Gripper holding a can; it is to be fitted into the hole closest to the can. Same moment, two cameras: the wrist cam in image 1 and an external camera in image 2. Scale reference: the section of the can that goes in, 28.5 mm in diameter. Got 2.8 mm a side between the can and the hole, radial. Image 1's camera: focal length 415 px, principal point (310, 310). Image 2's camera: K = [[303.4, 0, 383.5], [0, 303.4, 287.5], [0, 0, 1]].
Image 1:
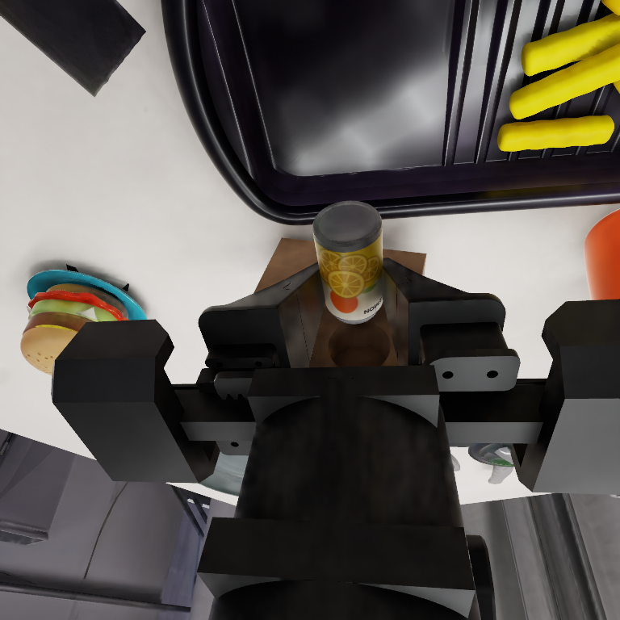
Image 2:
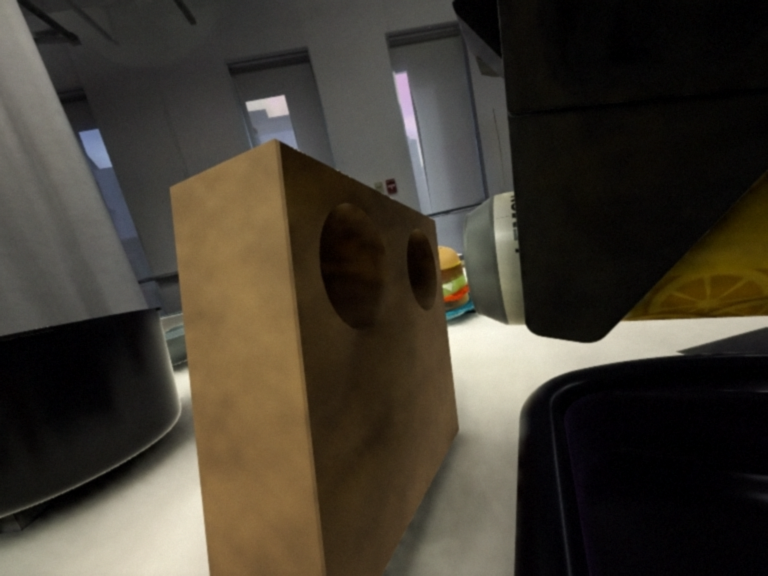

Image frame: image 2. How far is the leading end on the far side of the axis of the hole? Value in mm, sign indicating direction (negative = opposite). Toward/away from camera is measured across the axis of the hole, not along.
1

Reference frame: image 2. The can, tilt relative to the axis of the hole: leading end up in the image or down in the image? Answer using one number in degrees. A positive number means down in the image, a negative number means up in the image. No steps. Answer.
0

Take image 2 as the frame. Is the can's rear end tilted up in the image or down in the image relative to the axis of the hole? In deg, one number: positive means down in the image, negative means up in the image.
0

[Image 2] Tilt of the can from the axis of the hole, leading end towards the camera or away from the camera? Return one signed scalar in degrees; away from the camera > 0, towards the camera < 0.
-1

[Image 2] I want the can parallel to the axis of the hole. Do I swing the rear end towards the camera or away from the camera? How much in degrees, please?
towards, 1 deg
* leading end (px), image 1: (354, 305)
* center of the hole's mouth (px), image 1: (358, 345)
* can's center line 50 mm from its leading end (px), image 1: (346, 226)
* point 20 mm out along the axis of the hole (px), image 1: (357, 323)
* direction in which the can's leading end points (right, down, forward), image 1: [0.15, 0.63, 0.76]
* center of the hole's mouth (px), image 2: (360, 267)
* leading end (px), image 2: (474, 264)
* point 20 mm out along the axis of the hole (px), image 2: (430, 255)
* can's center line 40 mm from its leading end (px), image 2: (713, 232)
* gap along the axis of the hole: 30 mm
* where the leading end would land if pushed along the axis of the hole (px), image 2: (364, 279)
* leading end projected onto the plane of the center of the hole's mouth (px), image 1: (357, 339)

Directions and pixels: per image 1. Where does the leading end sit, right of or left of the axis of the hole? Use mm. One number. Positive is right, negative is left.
0

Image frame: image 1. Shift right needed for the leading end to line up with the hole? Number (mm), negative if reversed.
0
